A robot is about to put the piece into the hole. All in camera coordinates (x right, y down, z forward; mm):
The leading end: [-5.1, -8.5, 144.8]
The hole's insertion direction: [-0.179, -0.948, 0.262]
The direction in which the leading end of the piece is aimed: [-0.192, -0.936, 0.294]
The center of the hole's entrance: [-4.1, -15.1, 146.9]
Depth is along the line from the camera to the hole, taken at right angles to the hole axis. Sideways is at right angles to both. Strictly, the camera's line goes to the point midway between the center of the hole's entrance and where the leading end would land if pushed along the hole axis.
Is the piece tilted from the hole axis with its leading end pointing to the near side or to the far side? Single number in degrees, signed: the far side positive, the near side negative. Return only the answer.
+1.9
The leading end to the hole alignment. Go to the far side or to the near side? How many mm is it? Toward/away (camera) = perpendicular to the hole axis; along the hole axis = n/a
Far side, 0.3 mm
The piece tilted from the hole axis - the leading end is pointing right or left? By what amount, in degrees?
Left, 0.9 degrees
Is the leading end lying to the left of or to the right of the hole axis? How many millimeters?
Left, 2.2 mm
